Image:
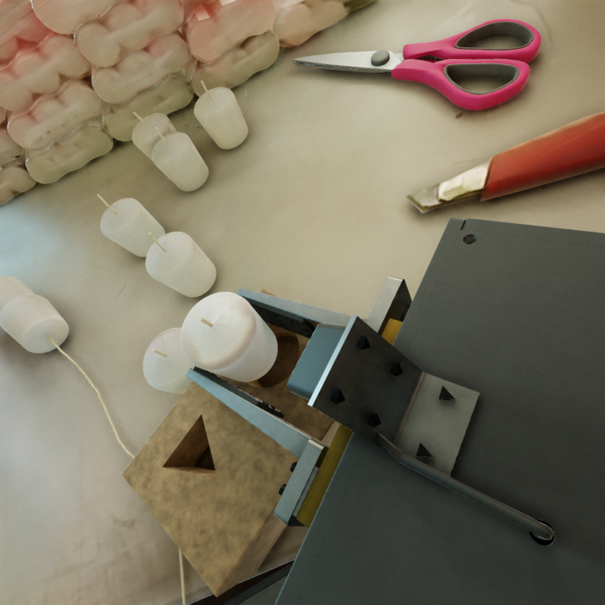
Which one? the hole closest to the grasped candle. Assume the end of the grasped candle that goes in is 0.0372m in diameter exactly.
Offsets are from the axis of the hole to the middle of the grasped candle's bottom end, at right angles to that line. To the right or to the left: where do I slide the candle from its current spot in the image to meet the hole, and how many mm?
To the right, 9.1 mm

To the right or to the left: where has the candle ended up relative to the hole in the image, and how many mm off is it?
To the left, 9.1 mm
